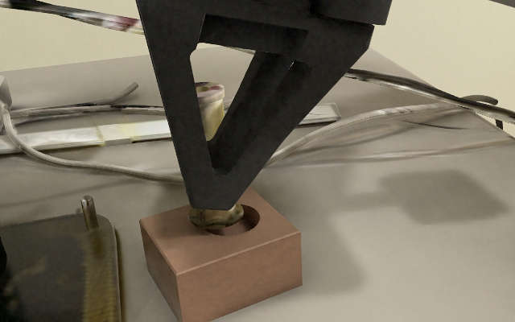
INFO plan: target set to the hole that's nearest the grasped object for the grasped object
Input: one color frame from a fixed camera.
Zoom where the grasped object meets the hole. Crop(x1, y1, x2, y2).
crop(120, 140, 290, 310)
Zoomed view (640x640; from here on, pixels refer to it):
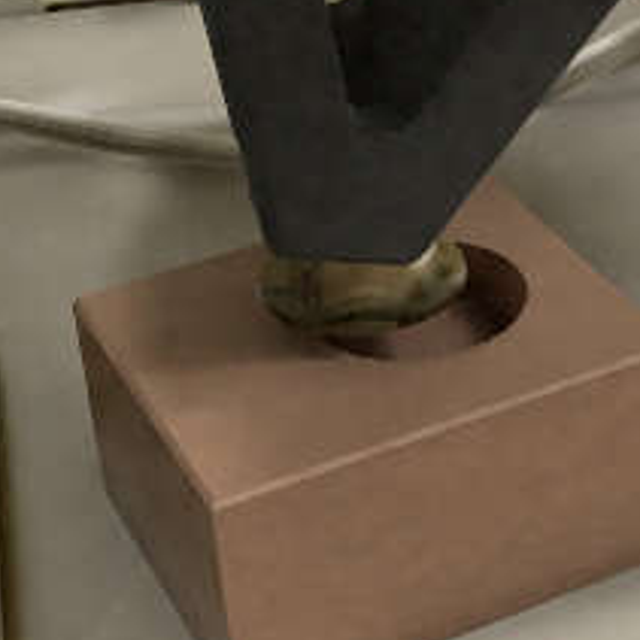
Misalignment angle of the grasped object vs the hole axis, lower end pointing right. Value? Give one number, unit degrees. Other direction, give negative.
-1.2
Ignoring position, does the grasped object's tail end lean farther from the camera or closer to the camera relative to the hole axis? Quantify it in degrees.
0.2 degrees closer
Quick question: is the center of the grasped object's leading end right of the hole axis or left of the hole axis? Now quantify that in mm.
5.0 mm left
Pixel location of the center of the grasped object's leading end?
x=362, y=279
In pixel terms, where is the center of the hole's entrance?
x=415, y=297
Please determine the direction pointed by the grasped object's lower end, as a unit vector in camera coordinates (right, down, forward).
[0.04, 0.90, 0.44]
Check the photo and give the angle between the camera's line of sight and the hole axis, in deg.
58.6
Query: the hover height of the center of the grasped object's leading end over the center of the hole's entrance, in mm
2.7
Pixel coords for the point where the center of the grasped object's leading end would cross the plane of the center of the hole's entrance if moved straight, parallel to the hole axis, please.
x=365, y=303
